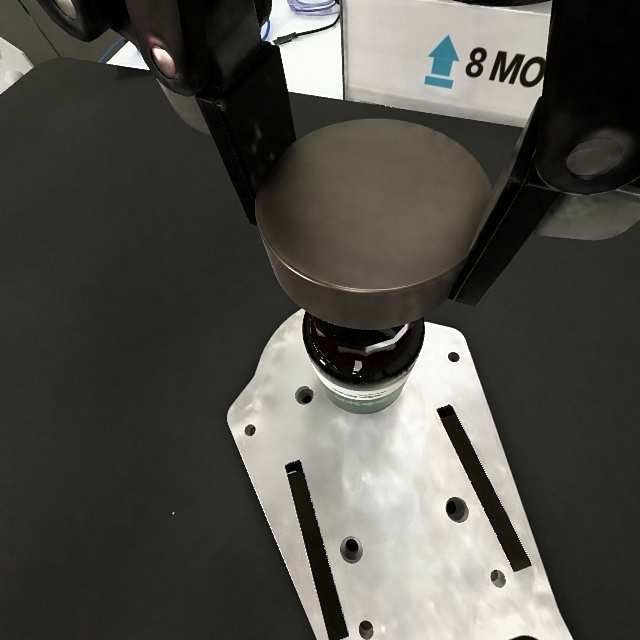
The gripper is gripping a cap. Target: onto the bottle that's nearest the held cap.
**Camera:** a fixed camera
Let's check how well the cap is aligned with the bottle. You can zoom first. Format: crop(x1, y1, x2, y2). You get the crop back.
crop(160, 190, 530, 560)
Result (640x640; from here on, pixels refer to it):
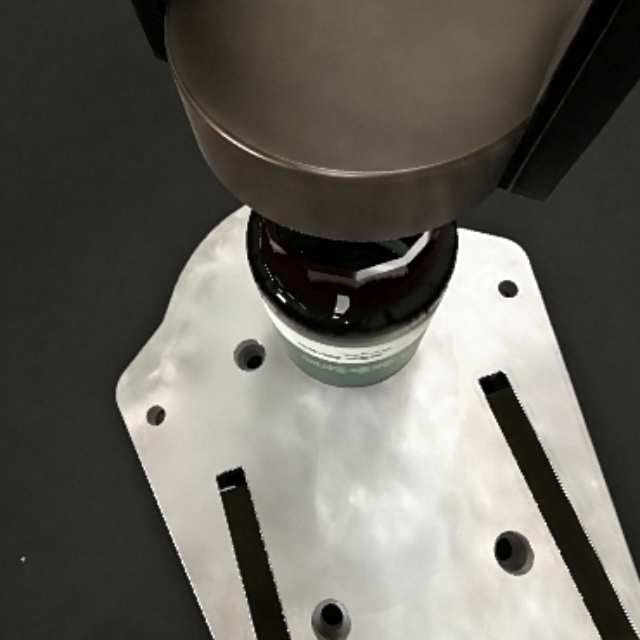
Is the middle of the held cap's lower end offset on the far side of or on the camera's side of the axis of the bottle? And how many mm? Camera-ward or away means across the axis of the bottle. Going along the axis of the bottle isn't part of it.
11.4 mm to the camera's side
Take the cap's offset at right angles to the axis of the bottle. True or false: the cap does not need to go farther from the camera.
False
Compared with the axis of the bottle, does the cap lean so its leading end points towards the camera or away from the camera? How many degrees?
1° towards
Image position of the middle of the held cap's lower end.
(357, 89)
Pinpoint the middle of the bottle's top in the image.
(350, 190)
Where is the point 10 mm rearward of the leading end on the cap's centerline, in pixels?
(360, 45)
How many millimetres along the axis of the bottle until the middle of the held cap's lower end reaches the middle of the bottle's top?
54.9 mm
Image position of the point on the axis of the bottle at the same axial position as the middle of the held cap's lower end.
(352, 36)
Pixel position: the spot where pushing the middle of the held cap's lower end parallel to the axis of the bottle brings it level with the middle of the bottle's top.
(353, 230)
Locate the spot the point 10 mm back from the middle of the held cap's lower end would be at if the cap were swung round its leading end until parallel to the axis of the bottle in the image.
(358, 46)
